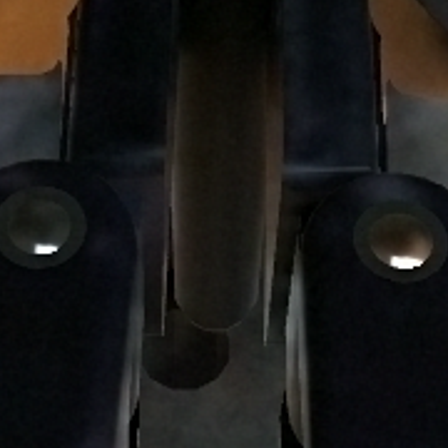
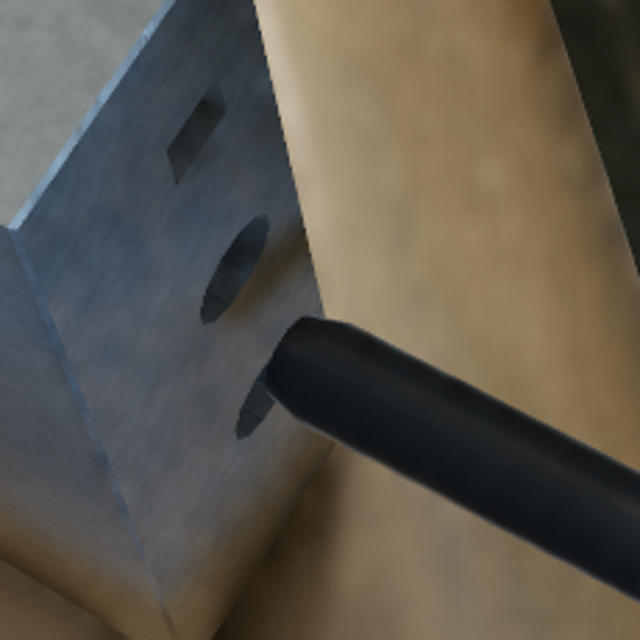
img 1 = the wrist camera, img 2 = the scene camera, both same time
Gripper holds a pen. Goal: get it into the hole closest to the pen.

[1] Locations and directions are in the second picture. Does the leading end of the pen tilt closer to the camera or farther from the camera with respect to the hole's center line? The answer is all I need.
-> farther

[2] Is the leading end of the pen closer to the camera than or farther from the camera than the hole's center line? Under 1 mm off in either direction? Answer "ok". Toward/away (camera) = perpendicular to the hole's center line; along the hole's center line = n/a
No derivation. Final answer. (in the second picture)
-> farther
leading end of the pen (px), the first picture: (215, 300)
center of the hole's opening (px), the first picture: (184, 348)
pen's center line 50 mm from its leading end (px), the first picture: (221, 120)
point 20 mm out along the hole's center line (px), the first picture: (184, 274)
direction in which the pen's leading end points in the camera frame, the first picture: [-0.04, 0.51, 0.86]
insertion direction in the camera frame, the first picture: [-0.04, 0.62, 0.79]
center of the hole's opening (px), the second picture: (234, 269)
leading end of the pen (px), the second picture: (290, 355)
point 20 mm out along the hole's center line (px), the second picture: (406, 367)
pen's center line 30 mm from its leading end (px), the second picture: (549, 490)
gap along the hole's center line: 8.9 mm
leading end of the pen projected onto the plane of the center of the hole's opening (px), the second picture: (215, 311)
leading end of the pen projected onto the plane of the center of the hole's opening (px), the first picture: (214, 332)

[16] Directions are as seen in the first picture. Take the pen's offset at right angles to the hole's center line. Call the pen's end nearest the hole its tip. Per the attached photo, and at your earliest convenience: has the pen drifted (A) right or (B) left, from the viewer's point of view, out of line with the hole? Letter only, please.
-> A
